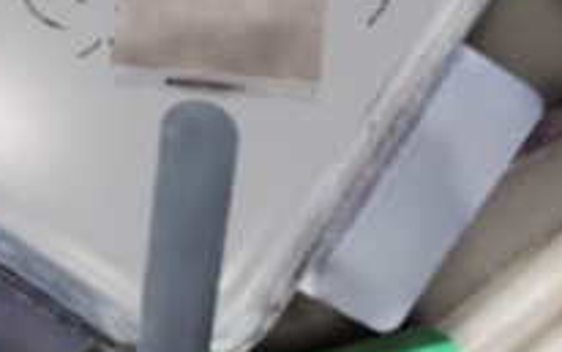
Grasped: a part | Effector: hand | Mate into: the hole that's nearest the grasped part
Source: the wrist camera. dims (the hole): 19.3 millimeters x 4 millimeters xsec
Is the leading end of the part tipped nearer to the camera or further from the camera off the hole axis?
Further

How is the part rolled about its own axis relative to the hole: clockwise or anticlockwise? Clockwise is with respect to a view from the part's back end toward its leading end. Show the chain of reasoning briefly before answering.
Across its leading end, its midline runs from (181, 97) to (224, 107)
Matched to the hole, that would run from (181, 100) to (225, 104)
So it's rolled about 18° clockwise
So: Clockwise

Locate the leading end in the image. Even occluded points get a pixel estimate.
(203, 102)

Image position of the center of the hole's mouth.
(205, 84)

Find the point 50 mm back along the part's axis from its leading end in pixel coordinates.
(179, 317)

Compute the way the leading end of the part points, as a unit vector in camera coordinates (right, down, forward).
[0.11, -0.95, 0.29]

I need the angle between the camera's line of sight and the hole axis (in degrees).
66 deg

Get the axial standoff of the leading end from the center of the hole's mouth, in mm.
4.2 mm

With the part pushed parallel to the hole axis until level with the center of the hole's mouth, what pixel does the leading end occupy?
(205, 85)

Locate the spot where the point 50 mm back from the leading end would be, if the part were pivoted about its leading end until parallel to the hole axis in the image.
(177, 318)

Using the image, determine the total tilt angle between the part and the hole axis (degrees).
5 deg
